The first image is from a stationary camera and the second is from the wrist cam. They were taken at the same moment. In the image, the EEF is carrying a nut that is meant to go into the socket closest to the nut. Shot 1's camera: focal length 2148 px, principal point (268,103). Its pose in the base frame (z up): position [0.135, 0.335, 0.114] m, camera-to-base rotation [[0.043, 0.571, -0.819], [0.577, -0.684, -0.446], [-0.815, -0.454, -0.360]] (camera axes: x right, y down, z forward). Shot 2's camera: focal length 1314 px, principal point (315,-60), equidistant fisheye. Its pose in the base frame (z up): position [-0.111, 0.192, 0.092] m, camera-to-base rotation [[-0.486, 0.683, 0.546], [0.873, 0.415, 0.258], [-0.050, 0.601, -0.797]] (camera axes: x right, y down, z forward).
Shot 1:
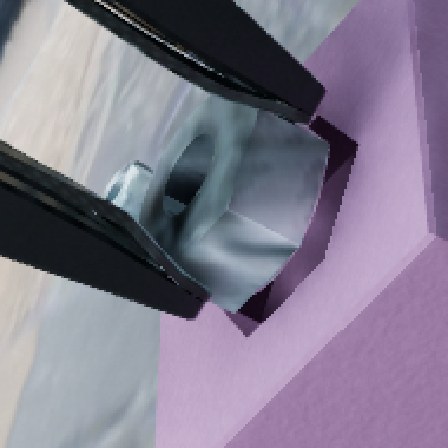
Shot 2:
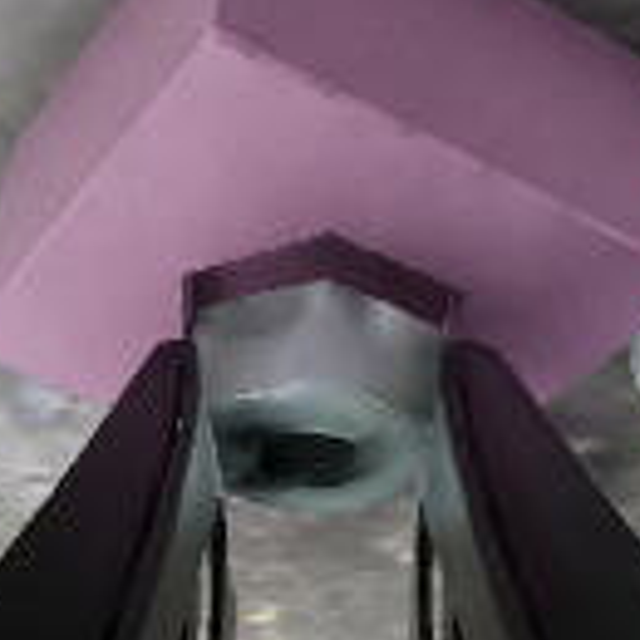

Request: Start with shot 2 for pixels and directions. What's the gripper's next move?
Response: It's lined up and straight, so slide it straight in.
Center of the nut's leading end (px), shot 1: (271,216)
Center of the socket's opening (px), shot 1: (283,223)
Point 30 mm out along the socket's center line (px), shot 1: (27,86)
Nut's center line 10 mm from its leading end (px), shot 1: (188,174)
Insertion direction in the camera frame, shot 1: [0.82, 0.45, 0.36]
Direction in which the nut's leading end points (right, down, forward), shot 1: [0.81, 0.44, 0.38]
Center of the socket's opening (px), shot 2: (319,334)
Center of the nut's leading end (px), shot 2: (318,352)
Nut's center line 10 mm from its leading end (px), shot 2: (310,461)
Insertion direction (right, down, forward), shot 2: [0.05, -0.60, 0.80]
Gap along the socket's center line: 1.6 mm
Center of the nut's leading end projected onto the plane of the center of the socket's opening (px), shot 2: (319,335)
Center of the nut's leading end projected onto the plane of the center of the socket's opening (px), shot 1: (284,223)
